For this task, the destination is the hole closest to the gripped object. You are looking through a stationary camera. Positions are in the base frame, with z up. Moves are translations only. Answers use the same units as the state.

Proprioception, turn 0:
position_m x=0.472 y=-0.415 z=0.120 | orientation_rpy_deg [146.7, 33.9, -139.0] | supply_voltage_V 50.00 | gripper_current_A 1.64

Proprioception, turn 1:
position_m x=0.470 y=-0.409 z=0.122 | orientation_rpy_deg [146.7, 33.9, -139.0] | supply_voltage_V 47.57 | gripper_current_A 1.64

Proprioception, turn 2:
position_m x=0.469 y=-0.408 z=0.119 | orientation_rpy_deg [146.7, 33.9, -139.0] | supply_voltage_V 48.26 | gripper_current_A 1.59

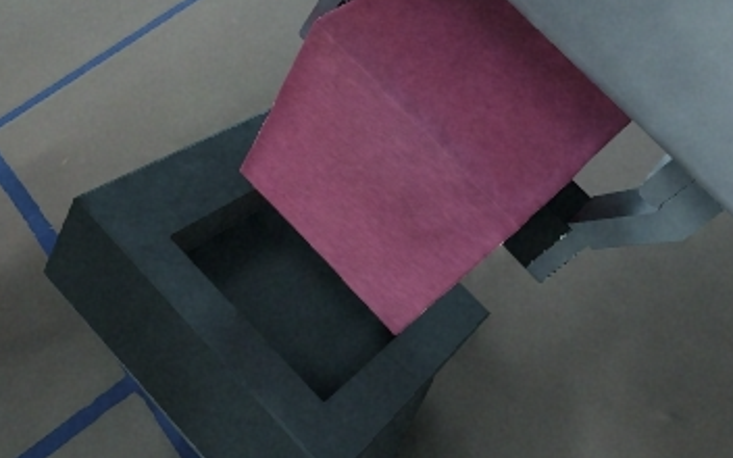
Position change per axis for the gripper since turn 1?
x=-0.001 y=0.001 z=-0.003
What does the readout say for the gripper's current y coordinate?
-0.408 m
